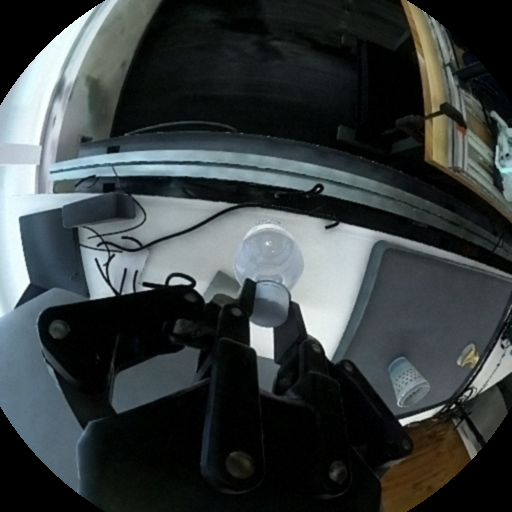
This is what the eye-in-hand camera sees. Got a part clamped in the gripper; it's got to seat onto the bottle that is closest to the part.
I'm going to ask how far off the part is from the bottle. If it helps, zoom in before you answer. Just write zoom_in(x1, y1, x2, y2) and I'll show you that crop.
zoom_in(230, 240, 330, 340)
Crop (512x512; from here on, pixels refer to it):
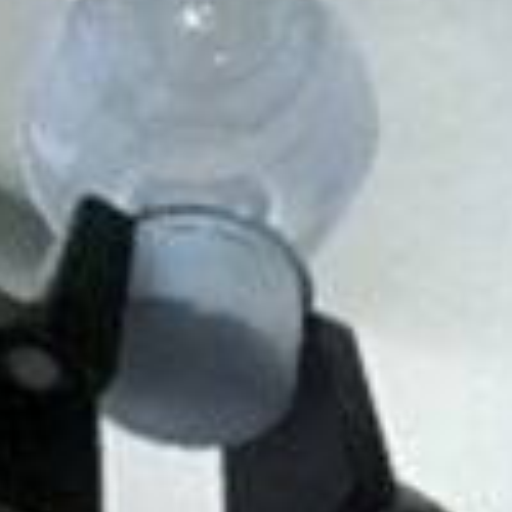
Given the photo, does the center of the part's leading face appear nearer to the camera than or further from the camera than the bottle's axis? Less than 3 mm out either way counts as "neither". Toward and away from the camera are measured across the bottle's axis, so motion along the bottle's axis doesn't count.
neither
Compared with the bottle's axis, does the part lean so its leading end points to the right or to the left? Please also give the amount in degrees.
9.2 deg right
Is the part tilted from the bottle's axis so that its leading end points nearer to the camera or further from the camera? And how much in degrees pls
16.0 deg nearer
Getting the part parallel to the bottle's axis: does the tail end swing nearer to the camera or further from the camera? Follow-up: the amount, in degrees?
16.0 deg nearer
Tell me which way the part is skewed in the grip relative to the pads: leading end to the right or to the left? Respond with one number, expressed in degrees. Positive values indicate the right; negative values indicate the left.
+0.2
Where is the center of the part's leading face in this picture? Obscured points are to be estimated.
[201, 284]
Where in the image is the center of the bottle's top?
[198, 200]
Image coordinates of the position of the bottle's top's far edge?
[199, 271]
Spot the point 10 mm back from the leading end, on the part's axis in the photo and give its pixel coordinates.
[188, 341]
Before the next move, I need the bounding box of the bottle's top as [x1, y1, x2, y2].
[121, 126, 276, 270]
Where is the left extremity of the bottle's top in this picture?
[120, 201]
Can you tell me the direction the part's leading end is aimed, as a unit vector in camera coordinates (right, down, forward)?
[0.20, -0.52, 0.83]
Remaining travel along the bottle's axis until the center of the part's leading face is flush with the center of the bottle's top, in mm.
31.6 mm
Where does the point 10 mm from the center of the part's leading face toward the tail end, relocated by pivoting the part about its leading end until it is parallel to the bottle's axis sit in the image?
[202, 323]
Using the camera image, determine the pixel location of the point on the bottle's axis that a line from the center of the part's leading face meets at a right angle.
[199, 296]
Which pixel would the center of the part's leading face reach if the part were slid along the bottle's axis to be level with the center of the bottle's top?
[200, 190]
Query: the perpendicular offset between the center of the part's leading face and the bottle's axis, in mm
1.6
